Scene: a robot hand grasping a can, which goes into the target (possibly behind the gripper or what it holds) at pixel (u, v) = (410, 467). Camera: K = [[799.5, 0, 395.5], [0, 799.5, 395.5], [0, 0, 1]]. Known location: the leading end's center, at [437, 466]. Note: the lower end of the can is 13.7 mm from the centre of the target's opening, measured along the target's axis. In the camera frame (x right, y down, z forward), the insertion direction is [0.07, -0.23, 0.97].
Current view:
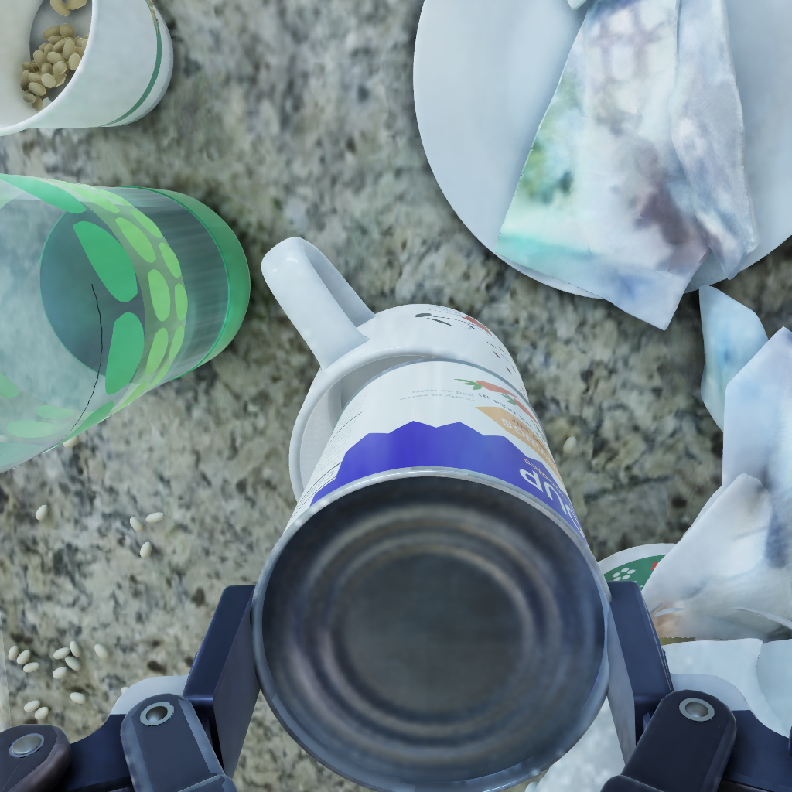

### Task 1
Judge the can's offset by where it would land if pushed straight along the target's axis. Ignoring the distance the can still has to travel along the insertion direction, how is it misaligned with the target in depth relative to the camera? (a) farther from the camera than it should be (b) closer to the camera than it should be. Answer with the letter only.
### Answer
b

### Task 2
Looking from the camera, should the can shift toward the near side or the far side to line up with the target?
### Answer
Far side

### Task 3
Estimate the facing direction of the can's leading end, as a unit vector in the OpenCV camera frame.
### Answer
[0.06, -0.24, 0.97]

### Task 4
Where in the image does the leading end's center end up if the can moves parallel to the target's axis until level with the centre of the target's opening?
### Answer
[438, 454]

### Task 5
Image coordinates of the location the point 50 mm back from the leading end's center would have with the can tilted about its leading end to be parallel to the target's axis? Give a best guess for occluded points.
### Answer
[434, 522]

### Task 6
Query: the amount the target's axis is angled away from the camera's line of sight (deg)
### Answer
19°

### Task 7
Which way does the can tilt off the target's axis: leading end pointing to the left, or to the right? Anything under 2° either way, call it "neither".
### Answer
neither

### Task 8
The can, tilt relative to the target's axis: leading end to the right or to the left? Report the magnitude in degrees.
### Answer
0°

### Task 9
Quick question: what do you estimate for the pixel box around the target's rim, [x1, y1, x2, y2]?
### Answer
[298, 355, 526, 571]

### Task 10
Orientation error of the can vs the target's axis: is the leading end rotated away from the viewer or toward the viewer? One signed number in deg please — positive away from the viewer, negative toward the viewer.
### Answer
-1

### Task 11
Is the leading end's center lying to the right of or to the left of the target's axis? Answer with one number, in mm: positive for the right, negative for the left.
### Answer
9.3

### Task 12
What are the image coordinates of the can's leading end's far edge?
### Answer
[426, 567]

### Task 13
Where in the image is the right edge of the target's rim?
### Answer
[525, 480]

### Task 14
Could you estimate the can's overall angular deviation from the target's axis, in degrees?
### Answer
1°
